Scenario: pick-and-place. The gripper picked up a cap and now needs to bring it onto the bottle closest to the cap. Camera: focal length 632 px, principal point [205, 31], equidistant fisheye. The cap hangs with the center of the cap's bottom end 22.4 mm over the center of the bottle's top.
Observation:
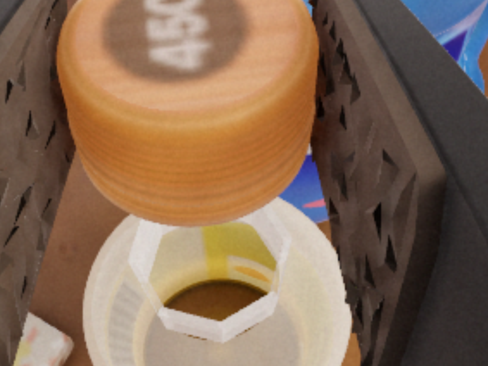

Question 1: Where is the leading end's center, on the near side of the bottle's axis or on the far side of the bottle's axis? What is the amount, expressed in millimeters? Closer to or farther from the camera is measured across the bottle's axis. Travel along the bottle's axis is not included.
Far side, 11.3 mm
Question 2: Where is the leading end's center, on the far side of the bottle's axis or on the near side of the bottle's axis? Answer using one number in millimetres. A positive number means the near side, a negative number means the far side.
-11.3
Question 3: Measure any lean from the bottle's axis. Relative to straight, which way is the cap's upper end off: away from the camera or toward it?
Its upper end is off away from the camera.
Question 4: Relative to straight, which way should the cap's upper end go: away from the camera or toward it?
Its upper end should go toward the camera.
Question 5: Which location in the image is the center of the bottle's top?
[210, 250]
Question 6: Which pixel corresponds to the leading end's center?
[193, 126]
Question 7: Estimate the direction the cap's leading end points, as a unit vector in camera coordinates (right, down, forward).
[0.04, 0.73, 0.68]
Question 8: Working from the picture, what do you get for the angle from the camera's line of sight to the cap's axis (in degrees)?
38°
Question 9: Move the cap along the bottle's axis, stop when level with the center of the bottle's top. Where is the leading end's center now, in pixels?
[200, 186]
